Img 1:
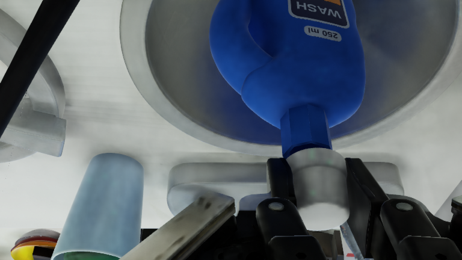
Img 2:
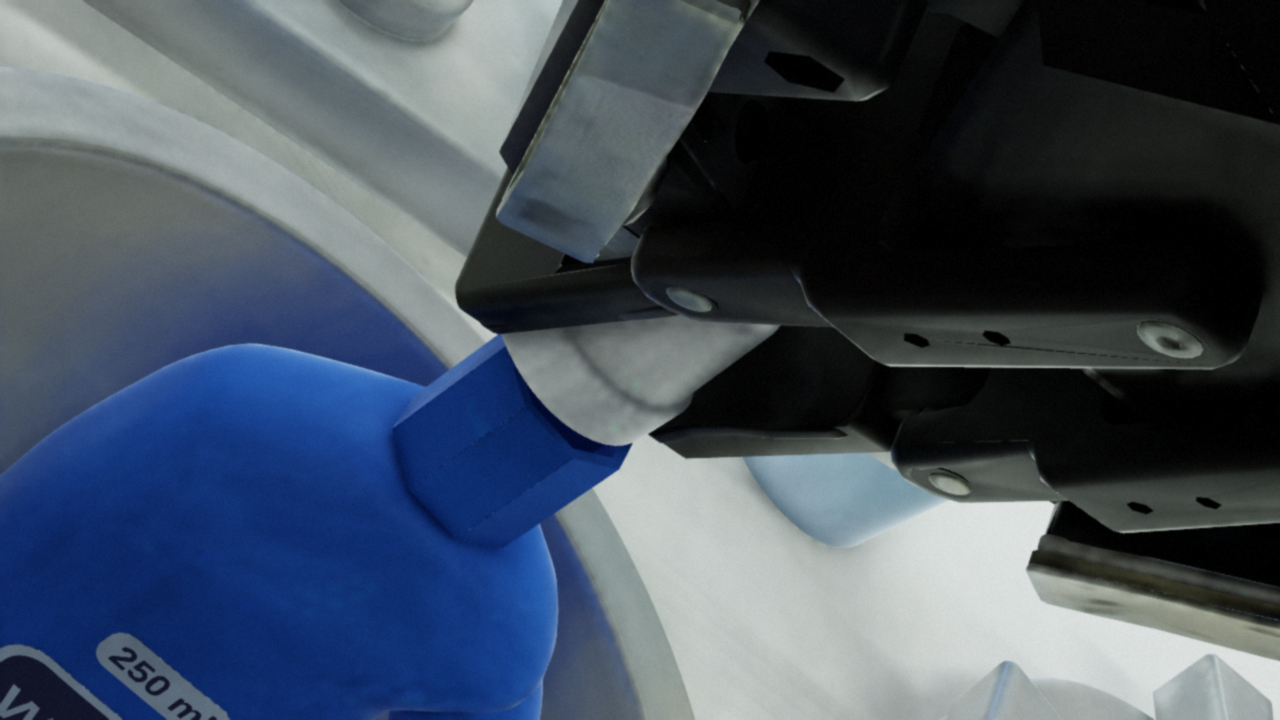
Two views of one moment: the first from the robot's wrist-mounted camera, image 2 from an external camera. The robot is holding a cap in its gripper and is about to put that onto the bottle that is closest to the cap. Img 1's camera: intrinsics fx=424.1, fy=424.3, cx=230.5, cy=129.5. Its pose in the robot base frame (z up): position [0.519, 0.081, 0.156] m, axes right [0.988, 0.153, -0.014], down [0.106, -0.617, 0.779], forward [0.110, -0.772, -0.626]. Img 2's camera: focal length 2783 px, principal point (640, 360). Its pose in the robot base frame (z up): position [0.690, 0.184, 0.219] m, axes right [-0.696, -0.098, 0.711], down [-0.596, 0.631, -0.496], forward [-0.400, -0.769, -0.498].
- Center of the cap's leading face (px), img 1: (313, 166)
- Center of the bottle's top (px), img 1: (307, 156)
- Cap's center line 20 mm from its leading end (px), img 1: (319, 210)
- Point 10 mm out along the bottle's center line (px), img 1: (310, 177)
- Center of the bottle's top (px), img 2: (573, 390)
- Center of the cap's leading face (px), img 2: (574, 345)
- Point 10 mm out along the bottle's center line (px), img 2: (637, 346)
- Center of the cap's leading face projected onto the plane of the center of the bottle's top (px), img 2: (557, 357)
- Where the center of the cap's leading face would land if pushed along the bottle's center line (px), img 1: (312, 161)

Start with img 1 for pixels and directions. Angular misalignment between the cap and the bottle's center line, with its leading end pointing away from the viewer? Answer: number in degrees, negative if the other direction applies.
2

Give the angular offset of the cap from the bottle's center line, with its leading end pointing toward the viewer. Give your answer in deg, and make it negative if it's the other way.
-2

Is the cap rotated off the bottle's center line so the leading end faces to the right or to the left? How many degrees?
0 deg

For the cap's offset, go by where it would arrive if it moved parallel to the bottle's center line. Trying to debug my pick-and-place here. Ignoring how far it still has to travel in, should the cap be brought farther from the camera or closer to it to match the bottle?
Closer

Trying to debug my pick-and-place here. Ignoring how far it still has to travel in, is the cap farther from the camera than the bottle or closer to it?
Farther

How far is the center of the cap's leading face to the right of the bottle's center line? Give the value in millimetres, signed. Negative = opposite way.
2

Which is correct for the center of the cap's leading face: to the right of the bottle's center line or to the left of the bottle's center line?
Right

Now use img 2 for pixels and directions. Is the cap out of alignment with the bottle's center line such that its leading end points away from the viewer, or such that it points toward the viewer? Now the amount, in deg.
Away, 1 deg

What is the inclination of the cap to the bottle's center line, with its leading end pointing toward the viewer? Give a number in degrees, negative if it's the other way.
-1
